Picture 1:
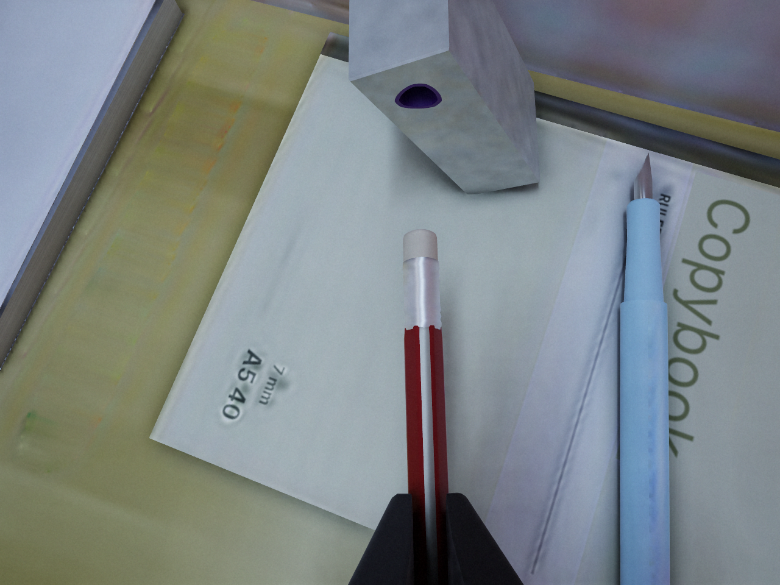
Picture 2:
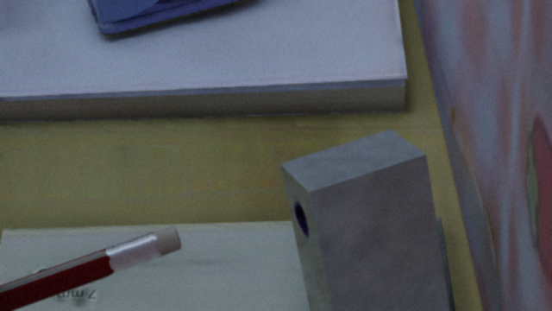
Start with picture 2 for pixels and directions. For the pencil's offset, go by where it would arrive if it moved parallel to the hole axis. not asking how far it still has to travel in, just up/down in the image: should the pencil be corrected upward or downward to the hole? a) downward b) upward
a
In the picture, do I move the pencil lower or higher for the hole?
Move it lower in the picture.
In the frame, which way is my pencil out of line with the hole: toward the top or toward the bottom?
top
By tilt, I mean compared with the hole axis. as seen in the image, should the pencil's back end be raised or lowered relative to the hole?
it should be raised.
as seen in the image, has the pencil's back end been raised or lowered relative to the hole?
it's been lowered.
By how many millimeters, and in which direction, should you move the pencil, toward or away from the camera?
6.7 mm away from the camera
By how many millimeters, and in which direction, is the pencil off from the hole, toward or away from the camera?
6.7 mm toward the camera
